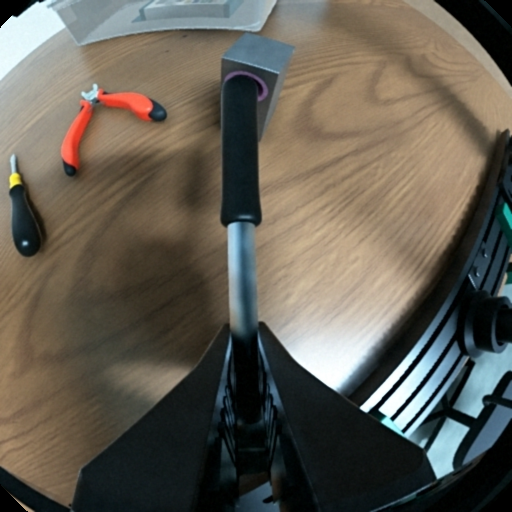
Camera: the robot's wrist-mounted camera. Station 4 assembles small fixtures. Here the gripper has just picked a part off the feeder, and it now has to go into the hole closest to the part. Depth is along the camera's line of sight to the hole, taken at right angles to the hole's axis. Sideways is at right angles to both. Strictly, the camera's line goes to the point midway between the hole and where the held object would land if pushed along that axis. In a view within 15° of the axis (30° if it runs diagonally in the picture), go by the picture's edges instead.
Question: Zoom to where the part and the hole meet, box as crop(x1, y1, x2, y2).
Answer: crop(150, 20, 330, 200)
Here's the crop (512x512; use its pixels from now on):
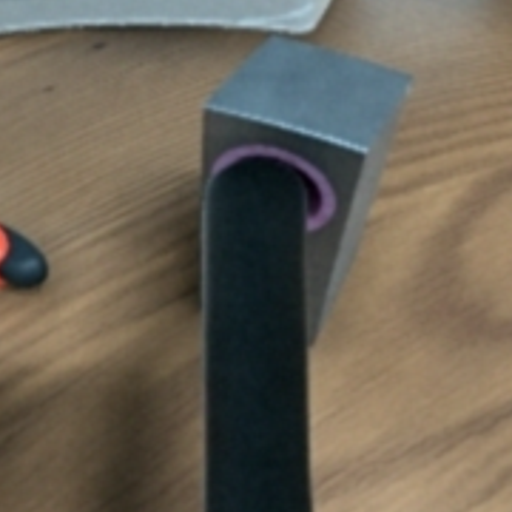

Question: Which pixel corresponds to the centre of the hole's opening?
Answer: (272, 190)

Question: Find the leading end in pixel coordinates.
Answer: (255, 182)

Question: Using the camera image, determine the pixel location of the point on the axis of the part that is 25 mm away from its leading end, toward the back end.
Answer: (254, 266)

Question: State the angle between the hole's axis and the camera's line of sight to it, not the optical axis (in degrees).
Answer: 43

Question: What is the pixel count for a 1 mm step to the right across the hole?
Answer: 4.9

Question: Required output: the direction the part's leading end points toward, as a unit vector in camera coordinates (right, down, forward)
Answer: [-0.03, -0.98, 0.18]

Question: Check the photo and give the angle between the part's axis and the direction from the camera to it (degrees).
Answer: 38

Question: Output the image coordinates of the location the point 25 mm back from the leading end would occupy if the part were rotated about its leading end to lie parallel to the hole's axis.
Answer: (201, 262)

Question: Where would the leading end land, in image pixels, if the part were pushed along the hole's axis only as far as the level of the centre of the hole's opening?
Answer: (261, 173)

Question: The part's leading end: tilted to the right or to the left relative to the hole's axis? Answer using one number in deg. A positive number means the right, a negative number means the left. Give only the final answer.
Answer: -20

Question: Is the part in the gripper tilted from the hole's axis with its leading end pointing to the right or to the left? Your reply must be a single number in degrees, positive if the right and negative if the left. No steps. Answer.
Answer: -20

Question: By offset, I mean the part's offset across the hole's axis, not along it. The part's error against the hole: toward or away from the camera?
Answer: Toward

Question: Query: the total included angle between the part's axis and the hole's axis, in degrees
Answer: 22

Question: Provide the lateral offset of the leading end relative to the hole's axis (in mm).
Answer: 4.7
